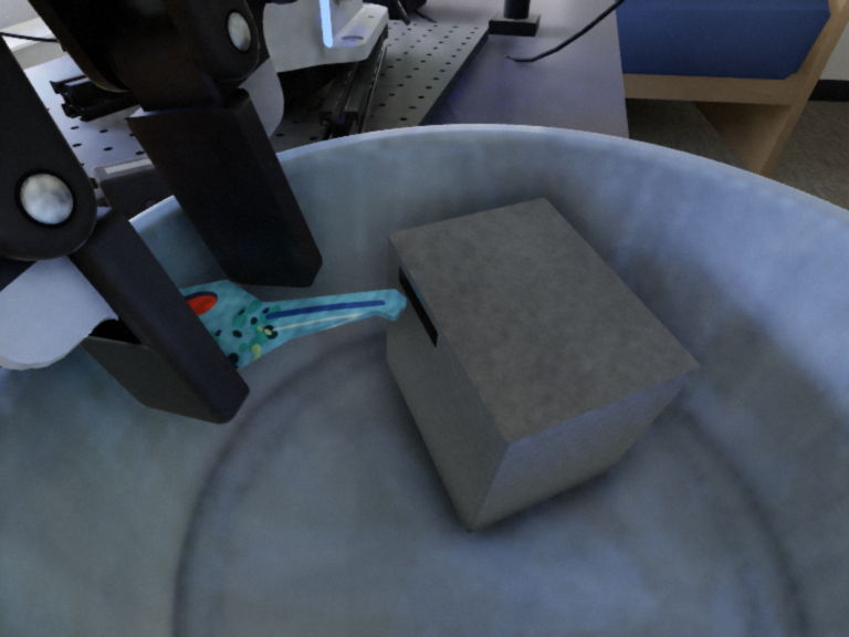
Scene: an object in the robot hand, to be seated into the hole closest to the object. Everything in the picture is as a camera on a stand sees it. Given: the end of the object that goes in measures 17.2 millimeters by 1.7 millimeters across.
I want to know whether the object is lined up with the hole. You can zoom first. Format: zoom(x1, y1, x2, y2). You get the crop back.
zoom(140, 110, 470, 440)
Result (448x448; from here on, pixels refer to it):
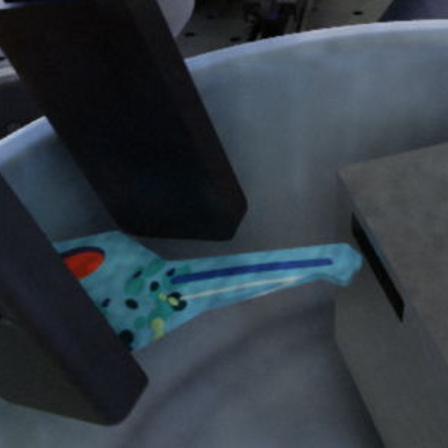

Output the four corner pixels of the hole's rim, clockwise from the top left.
(351,209), (404,303), (401,324), (351,231)

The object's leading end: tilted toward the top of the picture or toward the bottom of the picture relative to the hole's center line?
Down

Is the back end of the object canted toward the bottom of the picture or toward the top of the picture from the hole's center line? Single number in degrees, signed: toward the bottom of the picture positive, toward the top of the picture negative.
-6

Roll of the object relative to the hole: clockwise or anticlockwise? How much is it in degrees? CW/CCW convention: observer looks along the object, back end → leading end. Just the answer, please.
Clockwise, 1 deg

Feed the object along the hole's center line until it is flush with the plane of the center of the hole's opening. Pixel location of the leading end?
(370,255)

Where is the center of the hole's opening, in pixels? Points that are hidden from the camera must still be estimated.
(376,264)

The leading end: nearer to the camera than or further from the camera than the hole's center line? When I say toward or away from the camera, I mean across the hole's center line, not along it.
Further

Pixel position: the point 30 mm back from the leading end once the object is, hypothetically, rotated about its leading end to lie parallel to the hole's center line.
(168,311)

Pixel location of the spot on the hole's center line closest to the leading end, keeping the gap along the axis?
(367,267)

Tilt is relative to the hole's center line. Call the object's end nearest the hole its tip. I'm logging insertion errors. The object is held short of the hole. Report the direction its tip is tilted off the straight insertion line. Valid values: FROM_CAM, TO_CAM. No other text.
TO_CAM

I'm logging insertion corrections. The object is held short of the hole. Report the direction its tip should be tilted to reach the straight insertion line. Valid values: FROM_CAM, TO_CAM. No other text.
FROM_CAM

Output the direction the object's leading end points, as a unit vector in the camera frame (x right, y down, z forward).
[0.95, -0.17, 0.25]

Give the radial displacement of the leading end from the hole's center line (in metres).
0.0023 m
